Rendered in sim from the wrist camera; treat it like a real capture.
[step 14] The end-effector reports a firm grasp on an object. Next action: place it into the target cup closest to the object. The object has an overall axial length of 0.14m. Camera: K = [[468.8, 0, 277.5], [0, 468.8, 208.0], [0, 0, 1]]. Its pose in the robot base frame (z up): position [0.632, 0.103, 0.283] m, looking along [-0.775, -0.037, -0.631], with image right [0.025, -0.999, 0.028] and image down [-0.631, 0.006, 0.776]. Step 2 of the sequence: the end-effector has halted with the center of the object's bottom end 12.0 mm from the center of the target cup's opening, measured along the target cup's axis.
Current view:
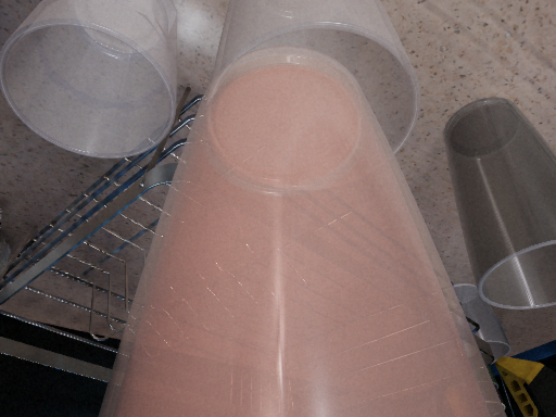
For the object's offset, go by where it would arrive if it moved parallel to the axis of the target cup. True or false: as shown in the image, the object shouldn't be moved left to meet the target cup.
True

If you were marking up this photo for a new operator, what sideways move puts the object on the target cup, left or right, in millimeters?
Right, 11.2 mm

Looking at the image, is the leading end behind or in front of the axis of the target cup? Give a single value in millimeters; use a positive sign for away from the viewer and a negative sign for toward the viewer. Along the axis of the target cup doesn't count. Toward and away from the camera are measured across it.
-12.9

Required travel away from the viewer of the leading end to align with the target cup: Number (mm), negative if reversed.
+12.9

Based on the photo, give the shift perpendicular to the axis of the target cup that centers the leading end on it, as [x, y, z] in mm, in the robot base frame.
[-11.4, -12.7, 0.0]

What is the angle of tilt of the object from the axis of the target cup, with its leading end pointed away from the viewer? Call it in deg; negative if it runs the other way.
+3.0

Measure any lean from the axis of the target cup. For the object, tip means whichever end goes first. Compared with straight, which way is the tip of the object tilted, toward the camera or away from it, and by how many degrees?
Away from the camera, 3.0°

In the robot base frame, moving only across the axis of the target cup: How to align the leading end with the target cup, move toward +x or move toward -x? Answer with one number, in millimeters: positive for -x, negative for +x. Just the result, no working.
+11.4

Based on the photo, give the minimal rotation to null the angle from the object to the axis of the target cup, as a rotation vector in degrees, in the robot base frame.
[0, -3, 0]

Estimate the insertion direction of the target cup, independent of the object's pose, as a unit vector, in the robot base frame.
[0.00, 0.00, -1.00]

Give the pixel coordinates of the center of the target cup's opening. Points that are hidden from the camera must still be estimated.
(313, 121)

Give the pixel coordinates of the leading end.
(283, 119)

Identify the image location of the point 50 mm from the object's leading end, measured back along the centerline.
(288, 226)

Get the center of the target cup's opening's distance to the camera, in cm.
18.8 cm

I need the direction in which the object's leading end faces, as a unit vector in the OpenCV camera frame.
[-0.02, -0.74, 0.67]

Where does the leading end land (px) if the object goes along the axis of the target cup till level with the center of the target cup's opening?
(282, 98)

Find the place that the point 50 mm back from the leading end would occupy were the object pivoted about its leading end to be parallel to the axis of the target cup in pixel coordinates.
(289, 232)
